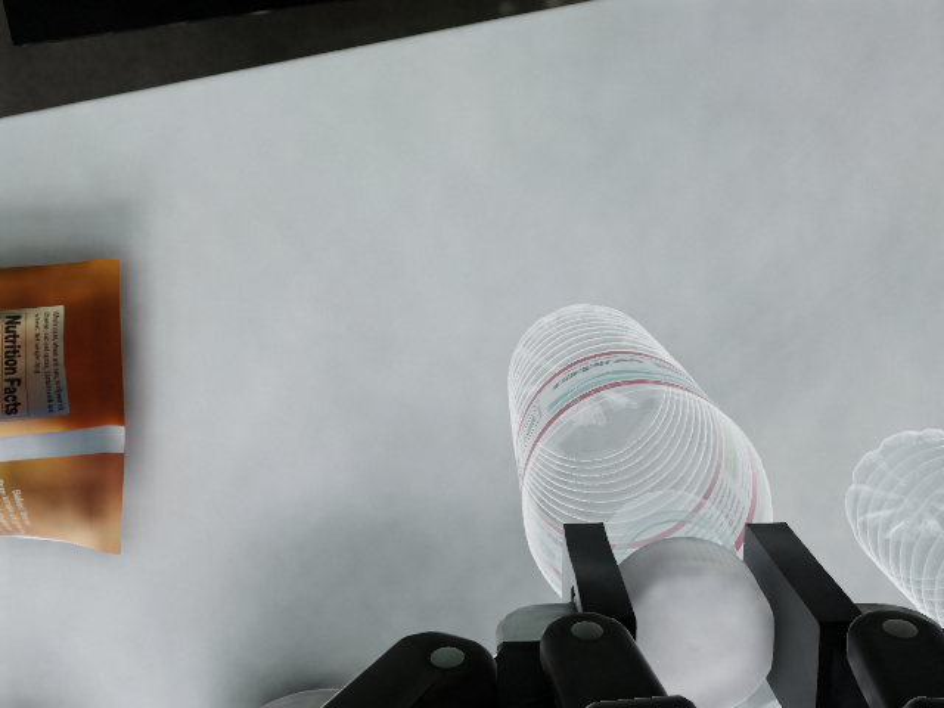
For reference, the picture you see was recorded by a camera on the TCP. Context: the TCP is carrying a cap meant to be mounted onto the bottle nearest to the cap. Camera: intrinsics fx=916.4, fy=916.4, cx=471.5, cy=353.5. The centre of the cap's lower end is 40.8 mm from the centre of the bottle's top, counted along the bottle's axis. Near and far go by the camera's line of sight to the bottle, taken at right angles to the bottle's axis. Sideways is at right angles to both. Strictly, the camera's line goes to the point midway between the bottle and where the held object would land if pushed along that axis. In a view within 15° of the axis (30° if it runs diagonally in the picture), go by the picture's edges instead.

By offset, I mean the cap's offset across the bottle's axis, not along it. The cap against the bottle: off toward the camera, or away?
toward the camera
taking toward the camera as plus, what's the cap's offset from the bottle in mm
+15 mm
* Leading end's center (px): [680, 612]
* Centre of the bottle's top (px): [674, 573]
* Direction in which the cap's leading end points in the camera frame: [0.01, -0.21, 0.98]
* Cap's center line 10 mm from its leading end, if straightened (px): [693, 643]
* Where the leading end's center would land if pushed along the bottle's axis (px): [638, 517]
